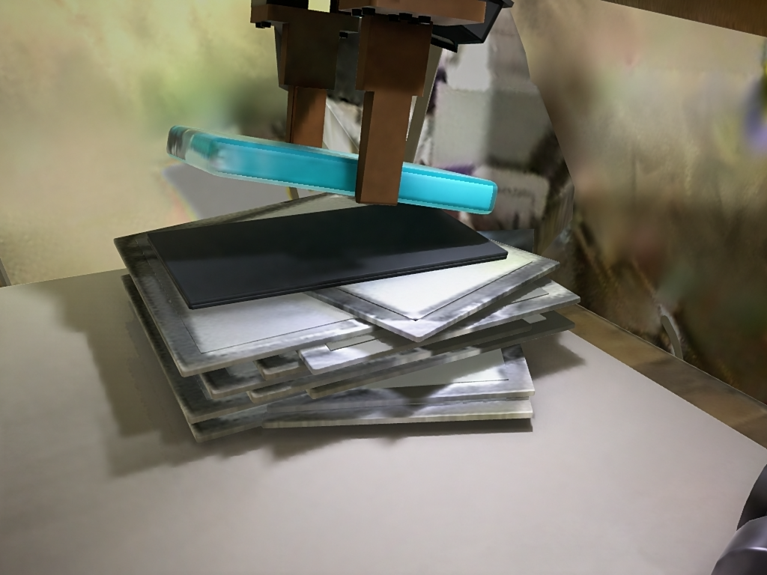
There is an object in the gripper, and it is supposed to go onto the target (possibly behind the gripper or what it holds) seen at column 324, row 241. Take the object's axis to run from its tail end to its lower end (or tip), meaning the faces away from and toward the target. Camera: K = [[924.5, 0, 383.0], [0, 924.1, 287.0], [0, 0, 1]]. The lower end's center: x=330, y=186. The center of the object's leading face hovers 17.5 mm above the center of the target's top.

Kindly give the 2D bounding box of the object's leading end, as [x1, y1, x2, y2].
[163, 155, 504, 217]

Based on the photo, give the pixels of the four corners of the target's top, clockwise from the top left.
x=144, y=232, x=424, y=197, x=510, y=251, x=188, y=302

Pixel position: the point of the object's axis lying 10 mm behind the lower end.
x=334, y=158

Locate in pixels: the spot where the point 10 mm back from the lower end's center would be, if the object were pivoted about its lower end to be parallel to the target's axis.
x=330, y=159

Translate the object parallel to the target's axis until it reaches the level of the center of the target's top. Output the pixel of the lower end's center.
x=330, y=231

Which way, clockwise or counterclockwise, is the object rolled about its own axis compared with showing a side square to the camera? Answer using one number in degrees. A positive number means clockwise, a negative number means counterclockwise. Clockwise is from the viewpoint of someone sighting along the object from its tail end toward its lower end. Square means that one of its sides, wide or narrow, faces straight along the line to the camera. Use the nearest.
-22

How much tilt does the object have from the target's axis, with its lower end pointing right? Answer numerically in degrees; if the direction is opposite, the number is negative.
-10

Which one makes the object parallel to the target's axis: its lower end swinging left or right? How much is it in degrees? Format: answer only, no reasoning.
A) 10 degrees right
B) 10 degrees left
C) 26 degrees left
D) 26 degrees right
A

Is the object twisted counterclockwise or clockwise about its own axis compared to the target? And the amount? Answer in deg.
clockwise, 1 degree

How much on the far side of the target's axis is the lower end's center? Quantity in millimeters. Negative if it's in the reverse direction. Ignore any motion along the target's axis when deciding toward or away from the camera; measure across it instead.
11.2

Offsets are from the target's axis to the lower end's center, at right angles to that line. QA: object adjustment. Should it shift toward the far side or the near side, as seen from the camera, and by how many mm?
Near side, 11.2 mm

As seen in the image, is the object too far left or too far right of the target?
Too far right

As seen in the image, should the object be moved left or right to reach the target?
Left

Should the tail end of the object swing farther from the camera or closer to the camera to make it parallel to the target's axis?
closer

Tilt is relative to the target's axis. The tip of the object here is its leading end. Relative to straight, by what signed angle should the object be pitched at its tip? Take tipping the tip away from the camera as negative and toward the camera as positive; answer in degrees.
-13°
